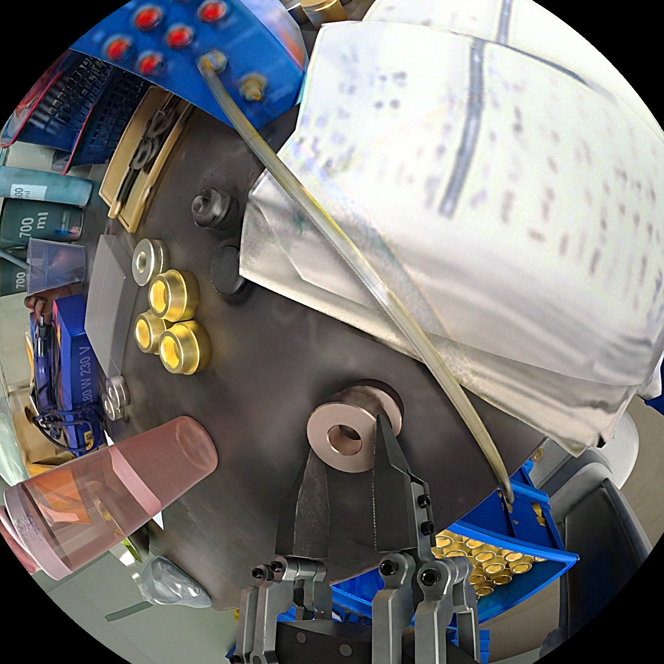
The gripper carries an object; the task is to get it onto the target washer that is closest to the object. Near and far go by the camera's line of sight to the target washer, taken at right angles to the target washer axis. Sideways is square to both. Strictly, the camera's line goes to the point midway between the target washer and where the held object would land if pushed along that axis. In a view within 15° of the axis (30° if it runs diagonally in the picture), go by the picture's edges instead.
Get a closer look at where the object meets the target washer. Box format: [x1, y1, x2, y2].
[290, 340, 450, 500]
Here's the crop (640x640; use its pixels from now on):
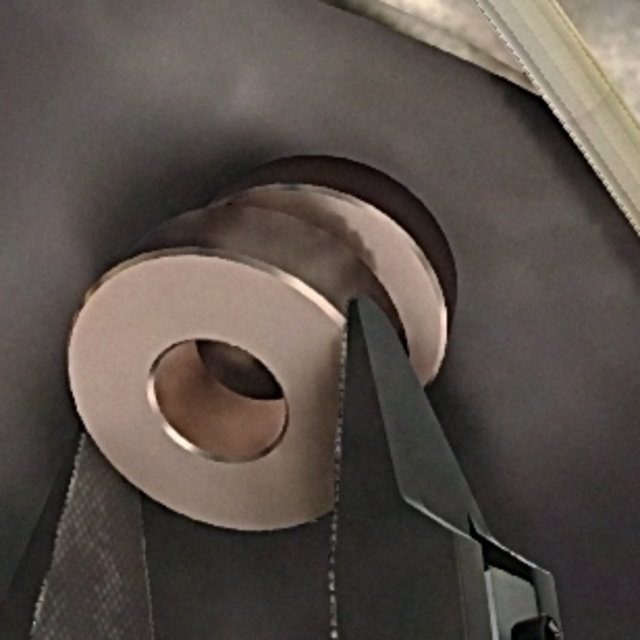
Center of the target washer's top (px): (298, 322)
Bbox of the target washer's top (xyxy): [160, 184, 446, 445]
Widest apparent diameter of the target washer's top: 293 px
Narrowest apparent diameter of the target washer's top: 252 px
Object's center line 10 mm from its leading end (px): (227, 387)
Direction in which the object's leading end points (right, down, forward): [0.40, -0.18, 0.90]
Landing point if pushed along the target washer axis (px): (277, 311)

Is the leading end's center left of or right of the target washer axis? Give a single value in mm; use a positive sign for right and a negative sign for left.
-3.2

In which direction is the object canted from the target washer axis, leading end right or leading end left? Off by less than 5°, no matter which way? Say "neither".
neither

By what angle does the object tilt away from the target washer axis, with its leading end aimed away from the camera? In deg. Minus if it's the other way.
-3
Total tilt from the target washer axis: 3°
